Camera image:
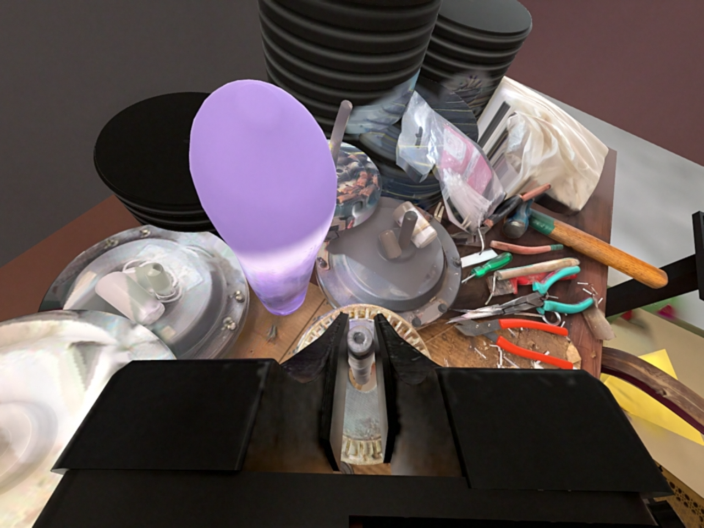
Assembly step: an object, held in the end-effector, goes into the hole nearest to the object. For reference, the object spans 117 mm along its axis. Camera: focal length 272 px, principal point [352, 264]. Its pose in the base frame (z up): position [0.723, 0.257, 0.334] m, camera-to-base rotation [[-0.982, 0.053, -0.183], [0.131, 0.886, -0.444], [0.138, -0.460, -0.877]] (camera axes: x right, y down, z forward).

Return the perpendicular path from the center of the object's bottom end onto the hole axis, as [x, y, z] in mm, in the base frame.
[-3.7, -1.4, 0.0]
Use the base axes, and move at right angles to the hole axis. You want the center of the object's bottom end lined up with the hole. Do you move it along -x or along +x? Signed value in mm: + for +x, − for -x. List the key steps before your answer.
Move right ≈ 3.5 mm, along [-0.99, 0.13, 0.00]
Move toward the bottom of the picture ≈ -1.9 mm, along [0.13, 0.99, 0.00]
x: 3.5 × -0.99 + -1.9 × 0.13 = -3.7 mm
=> -3.7
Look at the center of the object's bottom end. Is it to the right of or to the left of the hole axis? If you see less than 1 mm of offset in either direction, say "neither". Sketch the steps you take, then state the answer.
Leading end at [361, 375], hole at [364, 374]
Gap along the axis ≈ 4.2 mm
Pushed straight in, it lands at [361, 376]
Its miss has a component of 4.0 px left
Scale that way ≈ 1.15 px/mm
Offset = 4.0 / 1.15 = 3.5 mm
=> left
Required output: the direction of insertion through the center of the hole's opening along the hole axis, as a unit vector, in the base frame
[0.00, 0.00, -1.00]
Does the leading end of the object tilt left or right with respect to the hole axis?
right
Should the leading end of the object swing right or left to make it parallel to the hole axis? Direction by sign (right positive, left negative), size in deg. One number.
-10
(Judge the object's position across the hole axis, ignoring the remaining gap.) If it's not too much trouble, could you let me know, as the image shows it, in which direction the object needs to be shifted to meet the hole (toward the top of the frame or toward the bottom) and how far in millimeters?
Toward the top of the frame, 1.9 mm
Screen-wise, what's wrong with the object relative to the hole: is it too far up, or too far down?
It's too far down on the screen.
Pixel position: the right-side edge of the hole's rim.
[380, 374]
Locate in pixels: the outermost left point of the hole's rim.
[349, 373]
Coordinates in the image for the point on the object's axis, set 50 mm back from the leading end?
[361, 364]
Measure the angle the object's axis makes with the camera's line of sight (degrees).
8°
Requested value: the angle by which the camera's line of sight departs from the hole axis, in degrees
12°
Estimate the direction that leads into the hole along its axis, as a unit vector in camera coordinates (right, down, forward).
[-0.14, 0.46, 0.88]
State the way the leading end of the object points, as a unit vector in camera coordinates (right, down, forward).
[0.04, 0.51, 0.86]
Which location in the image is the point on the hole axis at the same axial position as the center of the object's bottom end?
[365, 373]
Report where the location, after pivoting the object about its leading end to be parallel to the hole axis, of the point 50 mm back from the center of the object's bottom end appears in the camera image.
[374, 368]
